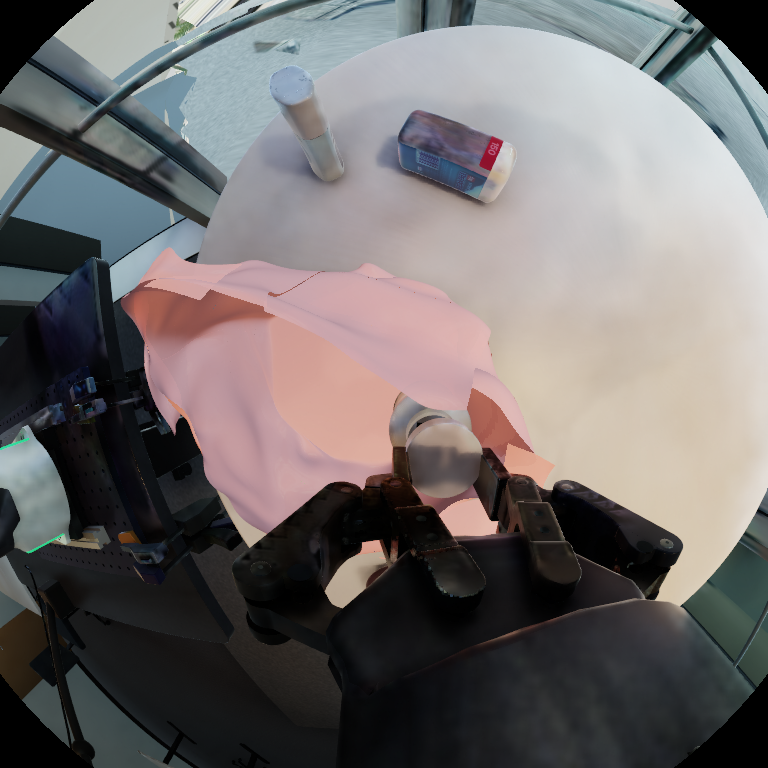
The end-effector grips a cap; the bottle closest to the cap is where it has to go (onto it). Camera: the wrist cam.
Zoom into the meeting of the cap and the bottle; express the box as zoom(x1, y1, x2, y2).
zoom(390, 390, 520, 520)
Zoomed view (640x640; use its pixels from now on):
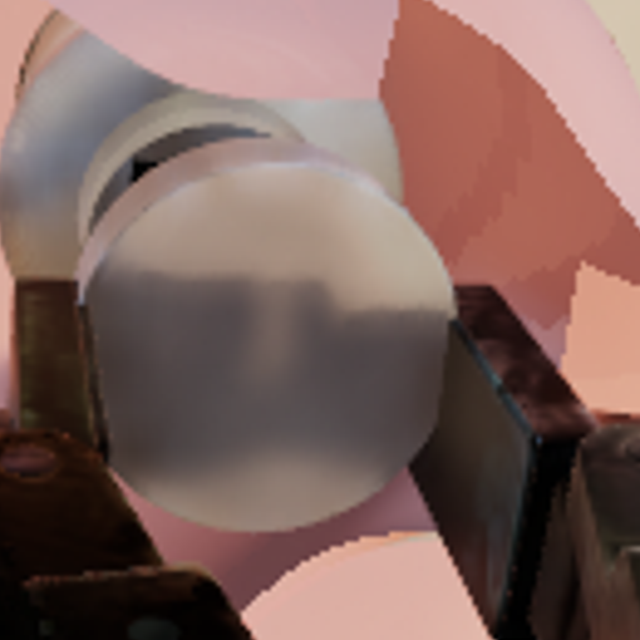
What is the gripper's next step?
It's lined up and straight, so push it straight on.
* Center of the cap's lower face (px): [253, 317]
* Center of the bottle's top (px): [214, 250]
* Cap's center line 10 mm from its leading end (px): [265, 348]
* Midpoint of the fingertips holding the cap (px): [246, 368]
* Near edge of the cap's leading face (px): [196, 147]
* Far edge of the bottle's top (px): [252, 365]
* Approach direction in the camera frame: [0.06, -0.10, 0.99]
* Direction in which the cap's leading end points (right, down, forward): [0.05, -0.11, 0.99]
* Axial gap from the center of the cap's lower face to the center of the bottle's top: 23 mm
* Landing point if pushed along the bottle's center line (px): [231, 257]
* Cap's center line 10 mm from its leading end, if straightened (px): [263, 348]
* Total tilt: 0.8 degrees
